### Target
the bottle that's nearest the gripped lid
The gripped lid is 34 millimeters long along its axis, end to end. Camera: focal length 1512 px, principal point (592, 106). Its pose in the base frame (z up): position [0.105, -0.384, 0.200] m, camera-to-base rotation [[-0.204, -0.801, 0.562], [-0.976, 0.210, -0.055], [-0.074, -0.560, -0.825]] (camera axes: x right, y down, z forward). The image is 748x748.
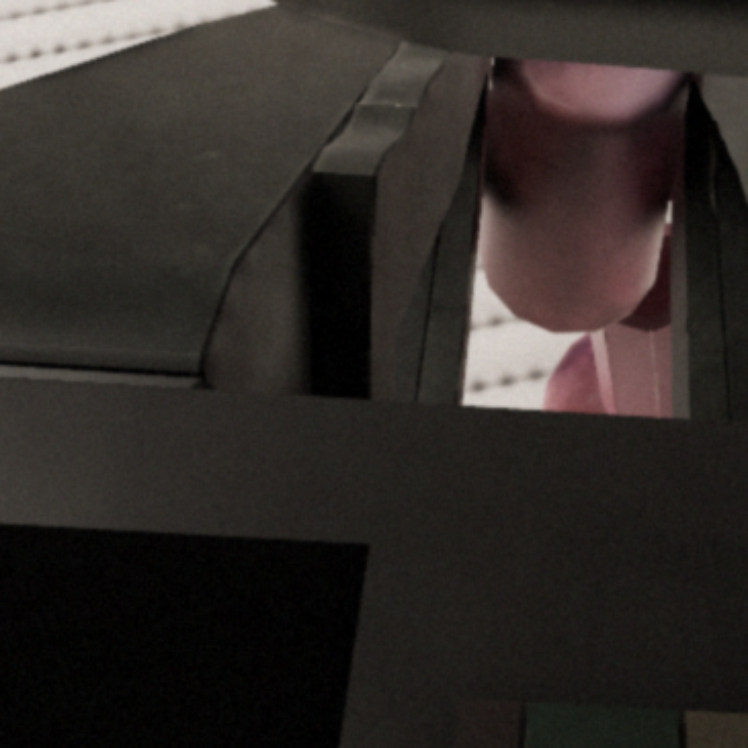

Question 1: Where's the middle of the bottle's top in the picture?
(646, 272)

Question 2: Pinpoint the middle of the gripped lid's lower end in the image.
(568, 253)

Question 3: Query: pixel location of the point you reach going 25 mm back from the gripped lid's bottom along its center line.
(588, 99)

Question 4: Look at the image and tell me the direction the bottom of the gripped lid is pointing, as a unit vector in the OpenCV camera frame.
[-0.07, 0.54, 0.84]

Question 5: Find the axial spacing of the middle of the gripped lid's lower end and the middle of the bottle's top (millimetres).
9.7 mm

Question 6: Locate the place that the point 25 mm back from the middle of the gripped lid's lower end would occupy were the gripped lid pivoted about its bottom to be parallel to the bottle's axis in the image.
(539, 93)

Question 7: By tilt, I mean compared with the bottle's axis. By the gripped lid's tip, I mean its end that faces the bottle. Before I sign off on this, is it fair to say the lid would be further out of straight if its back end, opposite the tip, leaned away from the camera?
No

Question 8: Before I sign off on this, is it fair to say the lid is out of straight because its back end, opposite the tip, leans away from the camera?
No

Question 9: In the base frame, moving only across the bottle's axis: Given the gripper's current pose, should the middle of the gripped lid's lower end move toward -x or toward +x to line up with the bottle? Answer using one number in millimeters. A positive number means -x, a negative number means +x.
-1.5

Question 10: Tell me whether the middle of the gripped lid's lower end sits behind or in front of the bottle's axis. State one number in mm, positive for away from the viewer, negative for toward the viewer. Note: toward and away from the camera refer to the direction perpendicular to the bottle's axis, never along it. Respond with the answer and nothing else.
-2.2

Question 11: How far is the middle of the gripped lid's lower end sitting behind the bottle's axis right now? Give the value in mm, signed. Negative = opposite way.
-2.2

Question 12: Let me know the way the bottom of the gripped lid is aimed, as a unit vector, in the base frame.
[0.05, 0.14, -0.99]

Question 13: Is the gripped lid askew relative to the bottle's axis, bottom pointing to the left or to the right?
left

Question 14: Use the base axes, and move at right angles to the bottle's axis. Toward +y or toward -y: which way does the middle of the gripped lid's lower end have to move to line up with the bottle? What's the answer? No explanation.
-y

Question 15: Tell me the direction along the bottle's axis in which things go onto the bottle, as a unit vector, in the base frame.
[0.00, 0.00, -1.00]
